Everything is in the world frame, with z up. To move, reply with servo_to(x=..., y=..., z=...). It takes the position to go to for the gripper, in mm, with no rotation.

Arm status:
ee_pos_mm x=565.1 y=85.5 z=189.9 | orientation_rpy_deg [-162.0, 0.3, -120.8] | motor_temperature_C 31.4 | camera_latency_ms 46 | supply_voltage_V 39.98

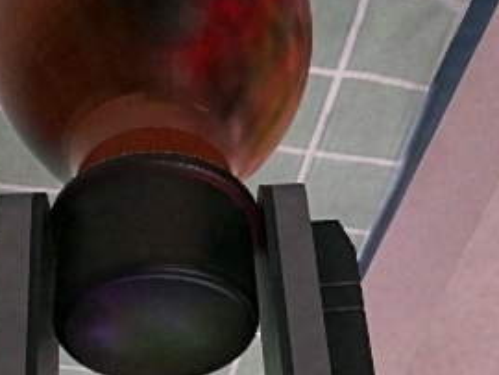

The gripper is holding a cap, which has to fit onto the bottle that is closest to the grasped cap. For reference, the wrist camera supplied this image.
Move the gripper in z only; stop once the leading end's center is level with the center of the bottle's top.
servo_to(x=565.1, y=85.5, z=181.7)
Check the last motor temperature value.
31.4 C
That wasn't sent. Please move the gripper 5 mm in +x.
servo_to(x=570.1, y=85.5, z=189.9)
